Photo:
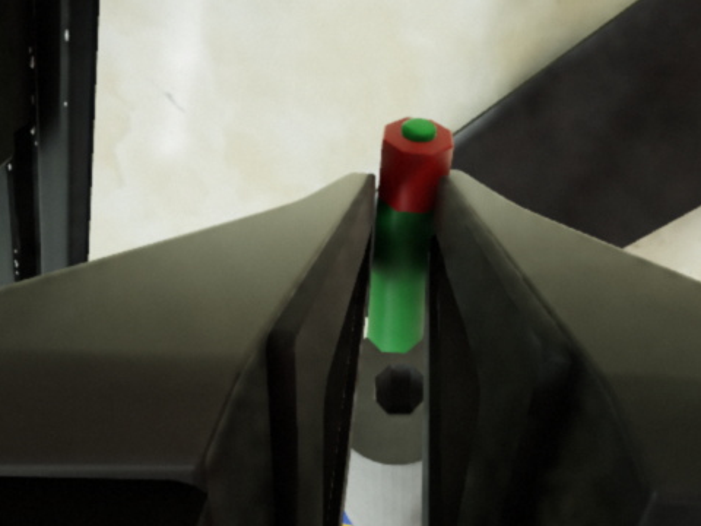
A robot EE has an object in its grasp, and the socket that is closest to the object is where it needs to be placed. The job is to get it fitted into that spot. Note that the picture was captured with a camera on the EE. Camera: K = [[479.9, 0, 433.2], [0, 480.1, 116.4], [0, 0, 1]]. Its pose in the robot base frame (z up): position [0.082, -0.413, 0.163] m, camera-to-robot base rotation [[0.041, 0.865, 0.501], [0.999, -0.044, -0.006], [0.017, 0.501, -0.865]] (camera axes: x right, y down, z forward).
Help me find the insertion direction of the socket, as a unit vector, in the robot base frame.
[1.00, -0.08, 0.00]
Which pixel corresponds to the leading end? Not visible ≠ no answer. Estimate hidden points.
x=394, y=329
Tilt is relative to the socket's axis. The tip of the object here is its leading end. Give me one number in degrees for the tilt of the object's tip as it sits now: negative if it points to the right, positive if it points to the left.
+5°
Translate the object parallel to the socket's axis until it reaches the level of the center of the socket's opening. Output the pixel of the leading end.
x=394, y=400
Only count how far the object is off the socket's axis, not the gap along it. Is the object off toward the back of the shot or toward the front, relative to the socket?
Toward the front
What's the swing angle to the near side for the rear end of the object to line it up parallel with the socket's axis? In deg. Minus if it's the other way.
1
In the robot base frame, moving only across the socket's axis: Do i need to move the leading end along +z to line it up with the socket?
No
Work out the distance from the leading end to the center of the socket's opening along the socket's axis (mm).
27 mm
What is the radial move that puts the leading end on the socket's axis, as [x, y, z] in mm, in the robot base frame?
[0.1, 1.1, -3.1]
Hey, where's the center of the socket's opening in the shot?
x=399, y=387
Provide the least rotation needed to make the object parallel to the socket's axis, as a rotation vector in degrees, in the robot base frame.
[0, 2, 4]
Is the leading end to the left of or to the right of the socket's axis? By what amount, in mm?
Left, 1 mm
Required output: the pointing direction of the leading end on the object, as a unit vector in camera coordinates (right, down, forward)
[-0.12, 0.87, 0.47]
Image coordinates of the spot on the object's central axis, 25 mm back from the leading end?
x=405, y=244
